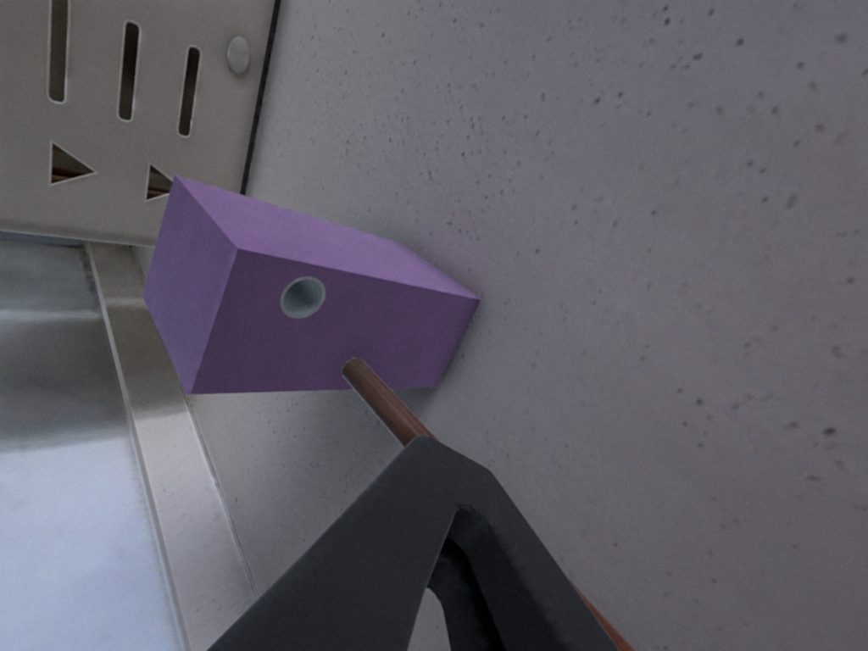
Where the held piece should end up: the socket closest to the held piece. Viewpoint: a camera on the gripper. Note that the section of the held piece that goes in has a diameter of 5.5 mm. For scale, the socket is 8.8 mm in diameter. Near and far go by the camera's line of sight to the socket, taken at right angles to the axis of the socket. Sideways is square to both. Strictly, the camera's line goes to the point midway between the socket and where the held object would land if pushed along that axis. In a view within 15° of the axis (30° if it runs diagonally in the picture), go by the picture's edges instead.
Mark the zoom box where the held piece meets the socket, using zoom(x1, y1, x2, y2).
zoom(250, 210, 460, 420)
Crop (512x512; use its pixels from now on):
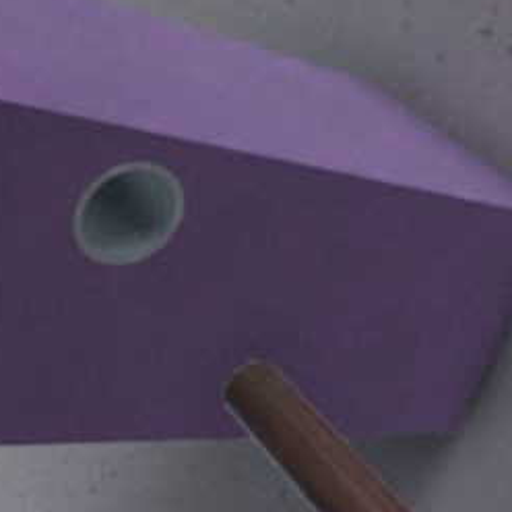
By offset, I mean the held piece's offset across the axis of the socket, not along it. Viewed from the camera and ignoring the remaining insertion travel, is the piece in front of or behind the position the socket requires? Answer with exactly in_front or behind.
behind
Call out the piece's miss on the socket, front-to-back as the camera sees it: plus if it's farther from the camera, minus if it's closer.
+2.2 mm
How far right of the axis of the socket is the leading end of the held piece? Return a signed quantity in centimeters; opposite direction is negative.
-0.21
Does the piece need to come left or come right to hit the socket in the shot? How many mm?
Right, 2.1 mm
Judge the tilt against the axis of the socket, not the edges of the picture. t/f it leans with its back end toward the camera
false
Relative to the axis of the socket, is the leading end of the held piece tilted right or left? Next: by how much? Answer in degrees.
0°
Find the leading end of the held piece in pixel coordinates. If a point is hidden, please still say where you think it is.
(243, 377)
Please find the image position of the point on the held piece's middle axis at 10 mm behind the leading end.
(323, 467)
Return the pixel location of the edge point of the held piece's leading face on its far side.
(253, 388)
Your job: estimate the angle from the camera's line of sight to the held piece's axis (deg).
62
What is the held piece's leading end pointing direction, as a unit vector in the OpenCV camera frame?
[-0.67, -0.63, 0.40]
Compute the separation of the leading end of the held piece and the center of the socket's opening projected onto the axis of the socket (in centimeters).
2.14
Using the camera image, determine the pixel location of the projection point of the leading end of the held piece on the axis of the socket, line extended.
(250, 345)
